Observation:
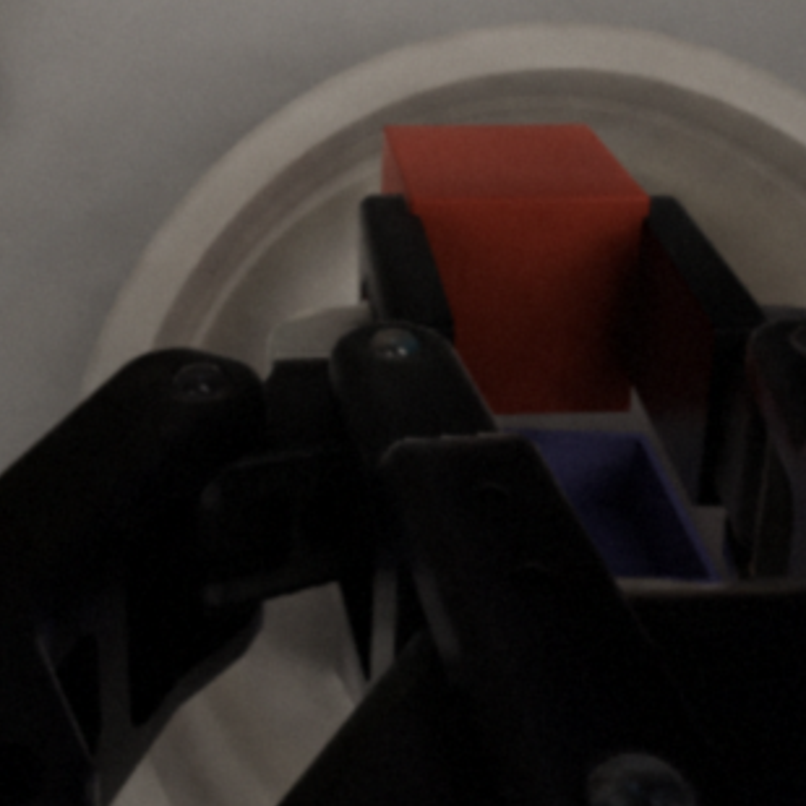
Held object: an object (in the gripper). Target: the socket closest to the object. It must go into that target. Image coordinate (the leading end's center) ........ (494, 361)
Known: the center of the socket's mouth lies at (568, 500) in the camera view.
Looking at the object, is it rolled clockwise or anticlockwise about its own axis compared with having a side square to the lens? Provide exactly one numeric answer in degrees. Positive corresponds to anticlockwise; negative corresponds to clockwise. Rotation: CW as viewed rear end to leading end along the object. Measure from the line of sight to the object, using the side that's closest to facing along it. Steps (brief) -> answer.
Across its leading end, its midline runs from (388, 363) to (600, 359)
Square to the camera, that would run from (388, 353) to (604, 370)
So it's rolled about 13° anticlockwise
Answer: +13
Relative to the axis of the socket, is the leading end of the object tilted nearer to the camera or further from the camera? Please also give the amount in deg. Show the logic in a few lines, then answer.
If it were straight, the object would be seen about 59° from end-on
It's seen about 63° from end-on
Its rear end leans 63 - 59 = 4° further from the camera, so its leading end points nearer to the camera
Answer: nearer, 4°
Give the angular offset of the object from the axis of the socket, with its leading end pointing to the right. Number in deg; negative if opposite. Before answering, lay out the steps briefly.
Leading end at (494, 361)
20 mm back along its center line: (501, 224)
If it were straight, that would be at (516, 230)
The difference has a component of 16.4 px to the left
At about 7.67 px/mm, that's 16.4 / 7.67 = 2.1 mm
Its rear end leans asin(2.1 / 20) = 6° that way, so its leading end points to the right
Answer: +6
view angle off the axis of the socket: 55°
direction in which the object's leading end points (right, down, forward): [-0.01, 0.96, 0.27]
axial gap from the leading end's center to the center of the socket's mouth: 19.8 mm
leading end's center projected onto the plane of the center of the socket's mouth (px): (474, 481)
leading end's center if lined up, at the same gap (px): (592, 379)
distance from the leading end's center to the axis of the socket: 13.2 mm
